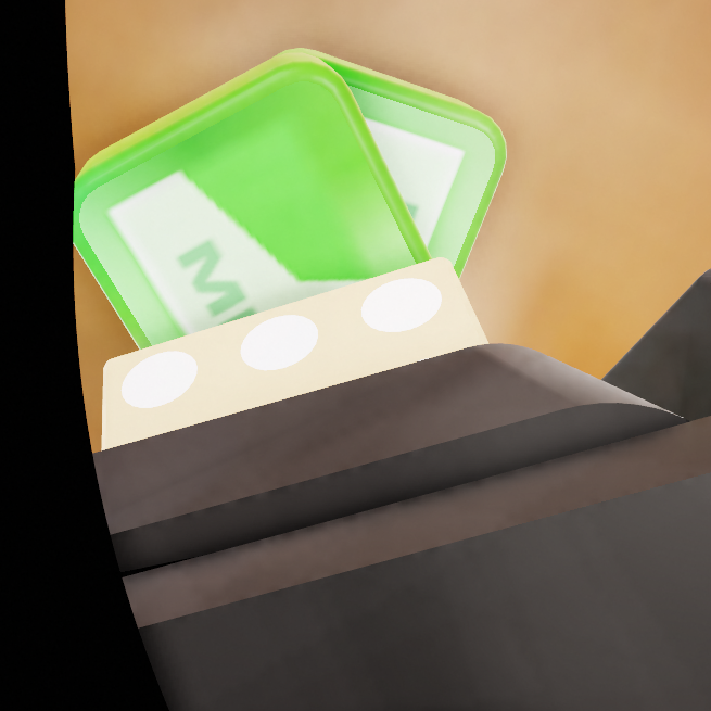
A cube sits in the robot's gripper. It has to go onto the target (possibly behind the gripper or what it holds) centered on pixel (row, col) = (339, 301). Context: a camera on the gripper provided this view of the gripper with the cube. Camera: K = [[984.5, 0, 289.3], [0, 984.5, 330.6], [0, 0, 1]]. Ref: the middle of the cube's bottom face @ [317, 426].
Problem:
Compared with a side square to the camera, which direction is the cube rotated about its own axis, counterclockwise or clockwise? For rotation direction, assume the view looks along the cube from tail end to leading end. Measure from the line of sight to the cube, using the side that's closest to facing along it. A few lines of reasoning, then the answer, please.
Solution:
Across its leading end, its midline runs from [163, 473] to [474, 379]
Square to the camera, that would run from [158, 462] to [476, 391]
So it's rolled about 6° counterclockwise
So: counterclockwise
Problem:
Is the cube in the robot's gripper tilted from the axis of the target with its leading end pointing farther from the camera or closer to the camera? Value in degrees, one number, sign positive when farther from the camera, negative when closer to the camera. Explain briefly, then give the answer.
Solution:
Leading end at [317, 426]
10 mm back along its center line: [327, 470]
If it were straight, that would be at [323, 454]
The difference has a component of 17.2 px farther from the camera
At about 5.61 px/mm, that's 17.2 / 5.61 = 3.1 mm
Its tail end leans asin(3.1 / 10) = 18° that way, so its leading end points closer to the camera
So: -18
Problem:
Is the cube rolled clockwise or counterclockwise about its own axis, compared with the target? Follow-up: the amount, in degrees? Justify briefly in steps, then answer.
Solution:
Across its leading end, its midline runs from [163, 473] to [474, 379]
Matched to the target, that would run from [175, 489] to [467, 360]
So it's rolled about 10° clockwise
So: clockwise, 10 degrees
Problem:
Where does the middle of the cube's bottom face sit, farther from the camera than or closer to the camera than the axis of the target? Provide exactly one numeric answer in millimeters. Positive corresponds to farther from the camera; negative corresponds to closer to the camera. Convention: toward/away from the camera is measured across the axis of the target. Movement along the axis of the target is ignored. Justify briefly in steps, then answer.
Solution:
Leading end at [317, 426], target at [301, 339]
Gap along the axis ≈ 10.8 mm
Pushed straight on, it lands at [311, 400]
Its miss has a component of 61.7 px farther from the camera
Scale that way ≈ 5.26 px/mm
Offset = 61.7 / 5.26 = 11.7 mm
So: 11.7
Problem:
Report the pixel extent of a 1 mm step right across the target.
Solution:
5.8
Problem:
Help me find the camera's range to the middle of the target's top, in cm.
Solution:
17.0 cm
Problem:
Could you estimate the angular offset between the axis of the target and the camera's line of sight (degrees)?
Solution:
21 degrees
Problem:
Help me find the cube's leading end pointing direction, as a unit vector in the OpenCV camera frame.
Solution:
[-0.13, -0.61, 0.78]
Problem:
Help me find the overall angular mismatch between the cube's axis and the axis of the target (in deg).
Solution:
18 degrees
